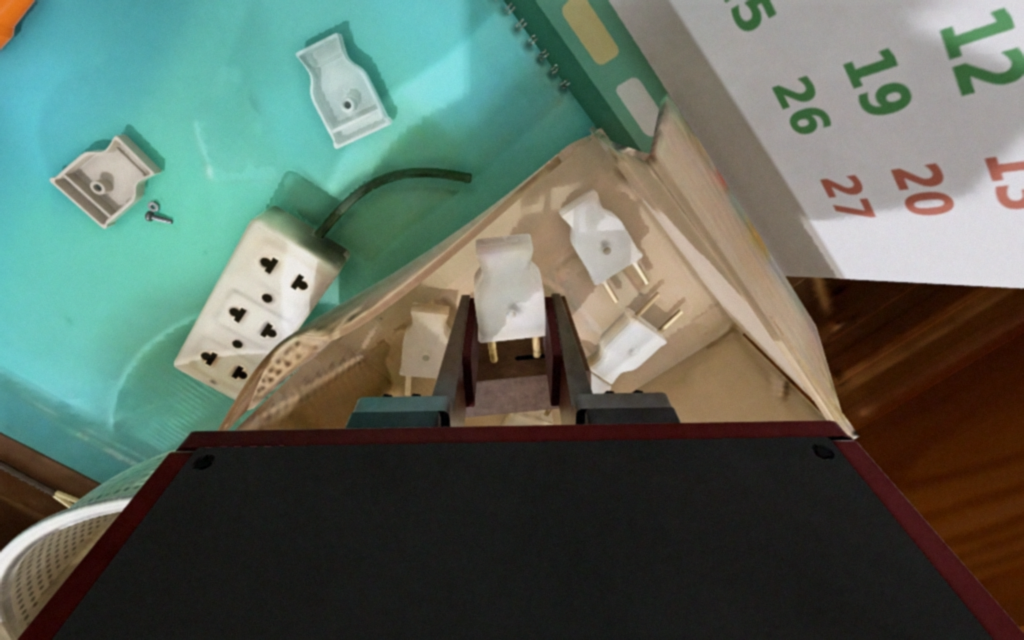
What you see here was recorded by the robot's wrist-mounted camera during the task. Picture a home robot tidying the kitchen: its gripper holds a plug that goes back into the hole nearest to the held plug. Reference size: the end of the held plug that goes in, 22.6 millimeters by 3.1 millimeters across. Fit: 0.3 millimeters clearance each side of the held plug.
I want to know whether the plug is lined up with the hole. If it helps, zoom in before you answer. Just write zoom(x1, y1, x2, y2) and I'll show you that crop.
zoom(410, 180, 620, 390)
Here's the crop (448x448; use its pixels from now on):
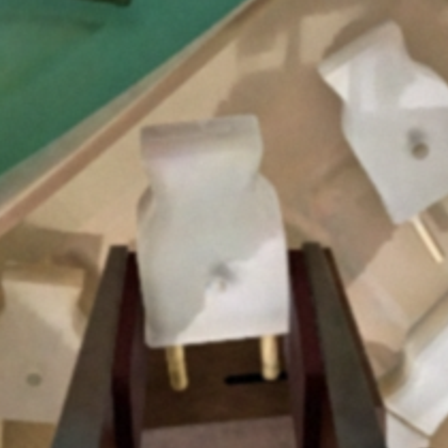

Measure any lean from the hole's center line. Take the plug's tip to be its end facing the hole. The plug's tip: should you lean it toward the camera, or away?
toward

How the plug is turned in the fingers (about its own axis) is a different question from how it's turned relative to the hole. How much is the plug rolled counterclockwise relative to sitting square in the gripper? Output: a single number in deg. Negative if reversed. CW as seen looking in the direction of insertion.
3
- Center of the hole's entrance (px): [277, 375]
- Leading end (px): [225, 380]
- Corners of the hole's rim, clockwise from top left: [223, 376], [330, 366], [333, 375], [223, 385]
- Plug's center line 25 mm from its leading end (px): [214, 291]
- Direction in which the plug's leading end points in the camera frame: [0.08, 0.74, 0.66]
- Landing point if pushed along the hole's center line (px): [225, 387]
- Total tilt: 14 degrees
